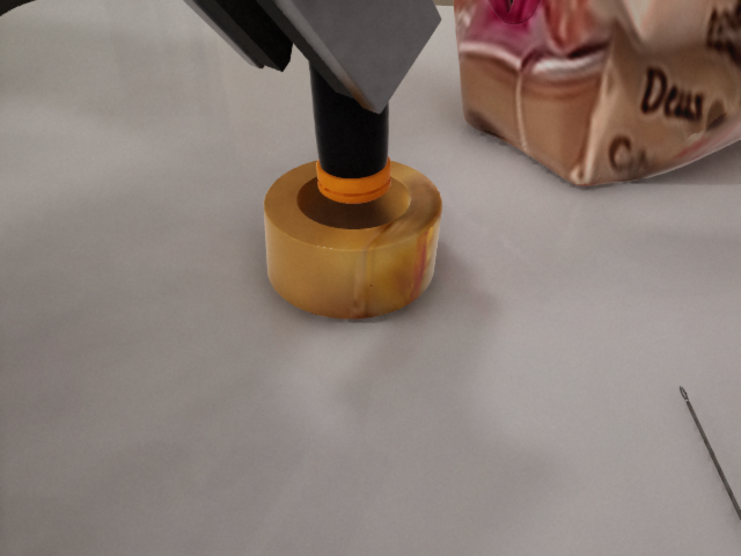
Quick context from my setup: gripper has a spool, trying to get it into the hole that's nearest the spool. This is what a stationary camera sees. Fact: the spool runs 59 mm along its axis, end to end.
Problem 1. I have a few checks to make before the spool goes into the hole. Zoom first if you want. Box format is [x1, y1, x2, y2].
[260, 20, 500, 260]
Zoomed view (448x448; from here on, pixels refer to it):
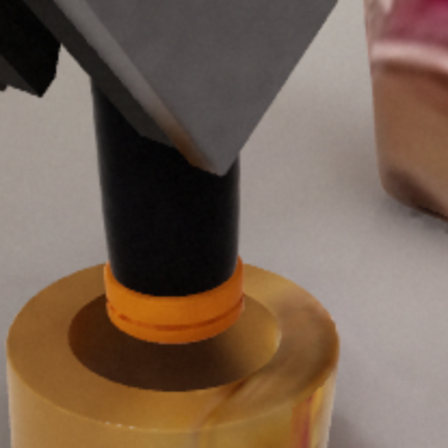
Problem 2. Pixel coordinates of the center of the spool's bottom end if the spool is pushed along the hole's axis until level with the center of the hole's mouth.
(175, 333)
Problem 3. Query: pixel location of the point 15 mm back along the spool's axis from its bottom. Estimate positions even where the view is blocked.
(170, 201)
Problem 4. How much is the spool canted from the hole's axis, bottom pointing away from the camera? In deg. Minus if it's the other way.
2
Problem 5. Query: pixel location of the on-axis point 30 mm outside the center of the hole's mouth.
(180, 107)
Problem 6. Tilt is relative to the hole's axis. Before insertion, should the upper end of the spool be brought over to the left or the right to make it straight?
right
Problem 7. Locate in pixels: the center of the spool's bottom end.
(175, 308)
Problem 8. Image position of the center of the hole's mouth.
(174, 332)
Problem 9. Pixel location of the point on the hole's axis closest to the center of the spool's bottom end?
(174, 307)
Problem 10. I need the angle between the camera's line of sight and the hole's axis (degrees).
59
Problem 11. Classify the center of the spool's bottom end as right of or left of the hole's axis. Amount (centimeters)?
0.0 cm
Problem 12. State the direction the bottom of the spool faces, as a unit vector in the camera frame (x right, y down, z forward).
[0.02, 0.76, 0.64]
